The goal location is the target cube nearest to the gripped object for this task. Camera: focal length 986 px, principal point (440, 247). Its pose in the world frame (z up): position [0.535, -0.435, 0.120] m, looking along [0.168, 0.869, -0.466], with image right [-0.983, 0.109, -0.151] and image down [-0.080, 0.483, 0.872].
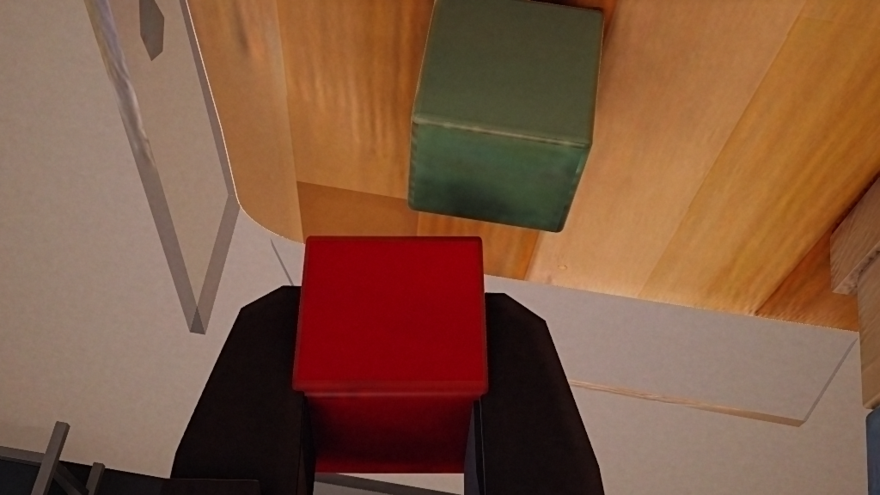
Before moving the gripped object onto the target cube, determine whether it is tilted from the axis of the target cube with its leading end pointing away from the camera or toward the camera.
Away
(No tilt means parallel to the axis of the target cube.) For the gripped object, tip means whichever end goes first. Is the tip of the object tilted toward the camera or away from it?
away
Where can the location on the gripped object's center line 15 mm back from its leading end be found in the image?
(394, 359)
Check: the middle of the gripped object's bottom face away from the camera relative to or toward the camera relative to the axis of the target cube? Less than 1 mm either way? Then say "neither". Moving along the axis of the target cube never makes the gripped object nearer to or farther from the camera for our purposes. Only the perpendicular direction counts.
Away
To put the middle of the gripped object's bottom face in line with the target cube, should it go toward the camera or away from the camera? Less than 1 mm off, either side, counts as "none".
Toward
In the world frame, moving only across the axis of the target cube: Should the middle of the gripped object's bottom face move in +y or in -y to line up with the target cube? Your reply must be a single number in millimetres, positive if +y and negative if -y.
-6.8
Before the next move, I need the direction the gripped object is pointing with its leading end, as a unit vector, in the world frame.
[0.17, 0.12, -0.98]
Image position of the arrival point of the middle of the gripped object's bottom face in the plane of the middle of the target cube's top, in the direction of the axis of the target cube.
(412, 196)
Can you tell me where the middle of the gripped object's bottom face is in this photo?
(395, 283)
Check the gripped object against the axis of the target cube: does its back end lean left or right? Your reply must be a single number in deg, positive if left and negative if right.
-8.4
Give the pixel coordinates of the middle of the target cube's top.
(491, 181)
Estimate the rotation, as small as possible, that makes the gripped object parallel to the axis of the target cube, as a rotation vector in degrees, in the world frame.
[-7, 10, 0]
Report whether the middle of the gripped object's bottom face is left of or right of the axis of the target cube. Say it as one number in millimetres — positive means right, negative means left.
-13.3
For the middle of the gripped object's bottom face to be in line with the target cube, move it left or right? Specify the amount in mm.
Right, 13.3 mm
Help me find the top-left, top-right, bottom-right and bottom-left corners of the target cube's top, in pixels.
(408, 117), (593, 145), (563, 237), (405, 212)
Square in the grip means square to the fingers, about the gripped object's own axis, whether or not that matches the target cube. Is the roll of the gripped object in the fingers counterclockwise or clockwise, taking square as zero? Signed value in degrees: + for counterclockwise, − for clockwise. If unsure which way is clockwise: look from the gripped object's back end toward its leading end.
1.4
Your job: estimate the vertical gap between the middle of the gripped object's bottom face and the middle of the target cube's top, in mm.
17.8 mm
